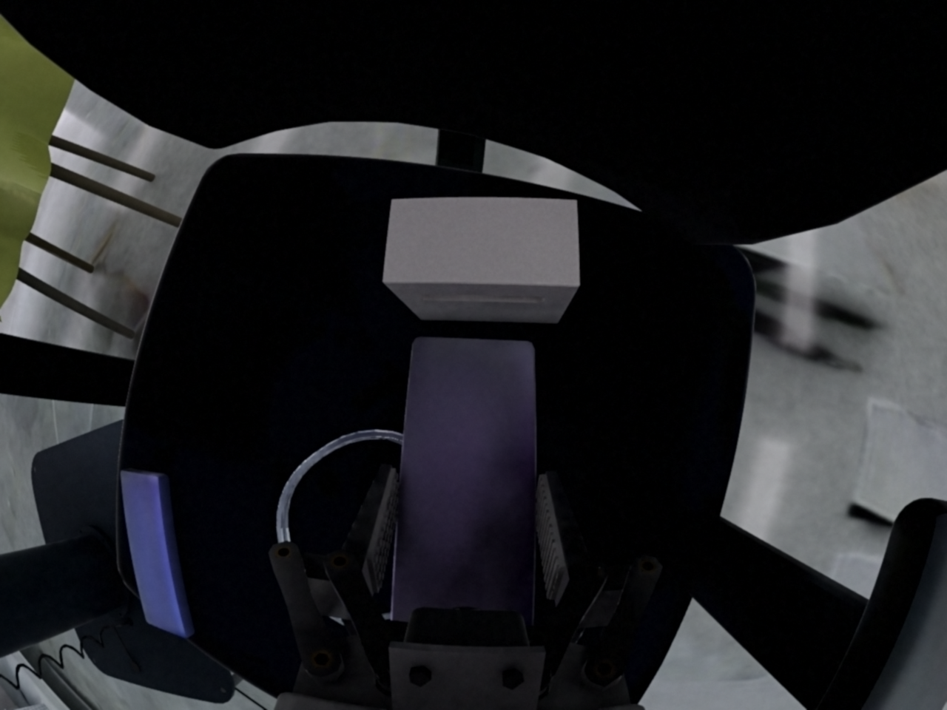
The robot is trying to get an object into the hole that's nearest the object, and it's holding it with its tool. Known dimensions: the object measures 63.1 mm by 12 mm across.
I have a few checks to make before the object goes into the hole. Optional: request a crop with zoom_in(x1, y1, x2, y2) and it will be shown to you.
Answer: zoom_in(270, 210, 680, 620)
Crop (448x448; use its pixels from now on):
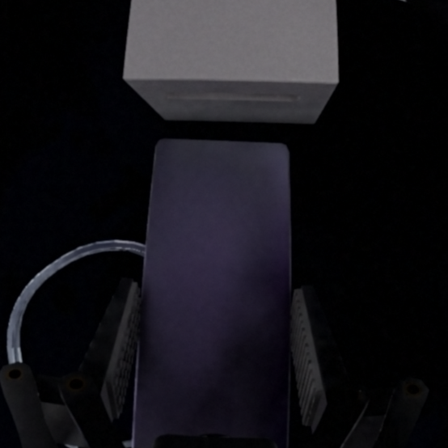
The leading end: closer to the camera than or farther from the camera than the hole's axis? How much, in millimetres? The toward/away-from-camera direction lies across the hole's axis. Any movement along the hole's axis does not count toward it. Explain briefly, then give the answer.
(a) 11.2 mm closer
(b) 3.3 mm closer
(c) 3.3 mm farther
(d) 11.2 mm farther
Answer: Leading end at (222, 143), hole at (230, 96)
Gap along the axis ≈ 20.2 mm
Pushed straight in, it lands at (224, 102)
Its miss has a component of 5.7 px farther from the camera
Scale that way ≈ 0.51 px/mm
Offset = 5.7 / 0.51 = 11.2 mm
Answer: d
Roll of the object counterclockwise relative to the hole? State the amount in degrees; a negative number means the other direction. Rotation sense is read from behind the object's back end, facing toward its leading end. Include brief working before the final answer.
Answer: Across its leading end, its midline runs from (159, 140) to (286, 146)
Matched to the hole, that would run from (160, 143) to (286, 143)
So it's rolled about 5° clockwise
Answer: -5
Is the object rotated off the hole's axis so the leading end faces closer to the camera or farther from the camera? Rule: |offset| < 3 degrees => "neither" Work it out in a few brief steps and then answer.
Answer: If it were straight, the object would be seen about 81° from end-on
It's seen about 63° from end-on
Its back end leans 81 - 63 = 18° closer to the camera, so its leading end points farther from the camera
Answer: Farther
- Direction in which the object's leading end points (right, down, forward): [0.04, -0.90, 0.43]
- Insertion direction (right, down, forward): [0.04, -0.99, 0.12]
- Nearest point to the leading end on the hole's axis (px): (229, 139)
